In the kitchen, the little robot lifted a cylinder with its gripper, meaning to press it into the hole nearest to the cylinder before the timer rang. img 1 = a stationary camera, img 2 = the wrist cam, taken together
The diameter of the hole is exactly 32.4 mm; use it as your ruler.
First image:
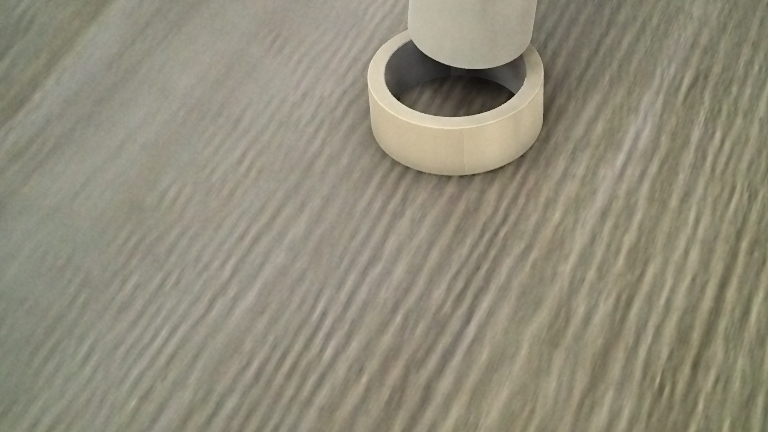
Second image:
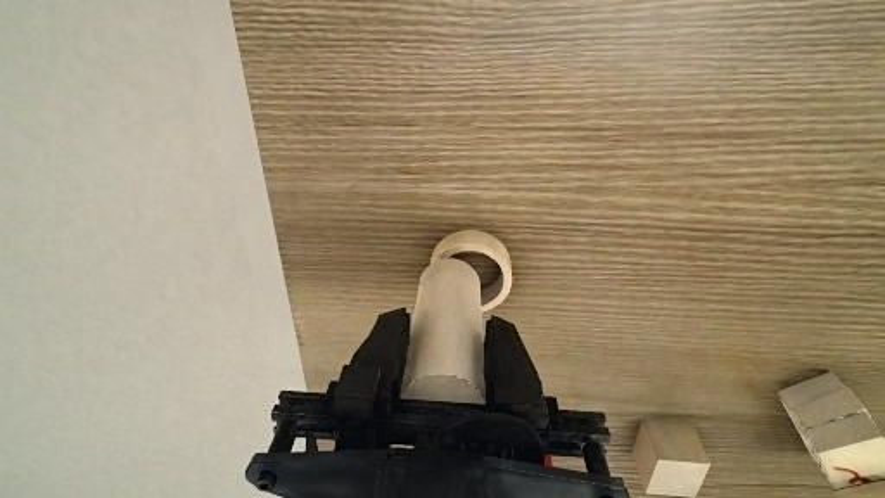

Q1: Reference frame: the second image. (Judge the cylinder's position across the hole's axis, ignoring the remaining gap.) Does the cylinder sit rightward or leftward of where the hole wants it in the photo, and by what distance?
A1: Leftward, 9.7 mm

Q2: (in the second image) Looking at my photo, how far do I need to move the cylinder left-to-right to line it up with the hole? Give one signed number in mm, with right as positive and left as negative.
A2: +9.7 mm

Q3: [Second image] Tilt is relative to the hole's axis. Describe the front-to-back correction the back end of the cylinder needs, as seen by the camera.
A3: Leaning away from the camera

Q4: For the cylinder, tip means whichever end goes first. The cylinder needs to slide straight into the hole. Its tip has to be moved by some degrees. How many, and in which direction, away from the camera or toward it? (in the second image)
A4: 7 degrees, toward the camera.

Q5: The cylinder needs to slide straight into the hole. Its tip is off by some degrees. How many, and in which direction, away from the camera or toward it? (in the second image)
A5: 7 degrees, away from the camera.
